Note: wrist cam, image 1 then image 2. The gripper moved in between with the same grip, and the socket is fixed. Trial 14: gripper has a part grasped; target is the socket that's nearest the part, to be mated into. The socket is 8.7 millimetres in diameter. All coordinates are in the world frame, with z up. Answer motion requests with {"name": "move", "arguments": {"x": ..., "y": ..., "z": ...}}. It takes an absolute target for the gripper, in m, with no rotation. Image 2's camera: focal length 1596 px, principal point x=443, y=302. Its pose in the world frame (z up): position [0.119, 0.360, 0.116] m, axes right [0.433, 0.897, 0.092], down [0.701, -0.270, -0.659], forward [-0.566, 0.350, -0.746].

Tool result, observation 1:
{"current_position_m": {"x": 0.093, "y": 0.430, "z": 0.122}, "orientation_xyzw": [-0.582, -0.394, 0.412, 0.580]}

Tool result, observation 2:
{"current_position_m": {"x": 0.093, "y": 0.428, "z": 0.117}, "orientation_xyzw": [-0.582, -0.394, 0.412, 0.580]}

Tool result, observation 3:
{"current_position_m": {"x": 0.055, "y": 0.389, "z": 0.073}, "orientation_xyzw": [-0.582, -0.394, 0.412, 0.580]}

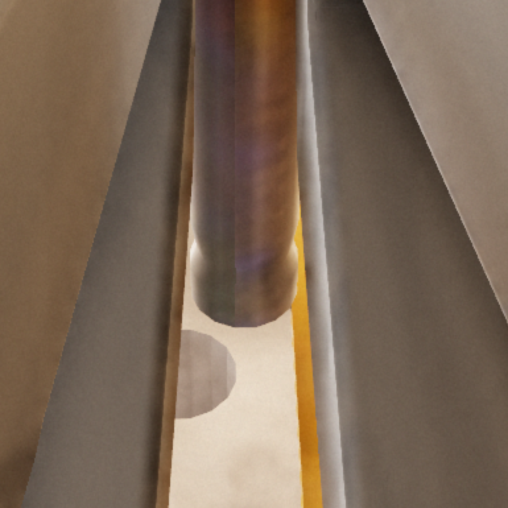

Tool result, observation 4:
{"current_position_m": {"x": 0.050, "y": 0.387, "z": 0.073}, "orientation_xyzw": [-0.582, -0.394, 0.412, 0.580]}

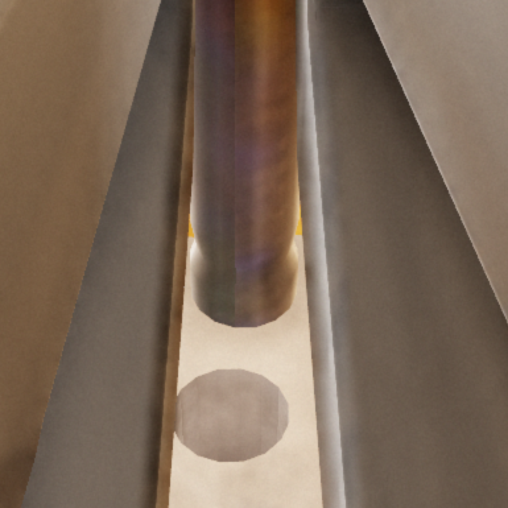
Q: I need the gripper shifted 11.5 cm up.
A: {"name": "move", "arguments": {"x": 0.050, "y": 0.387, "z": 0.188}}
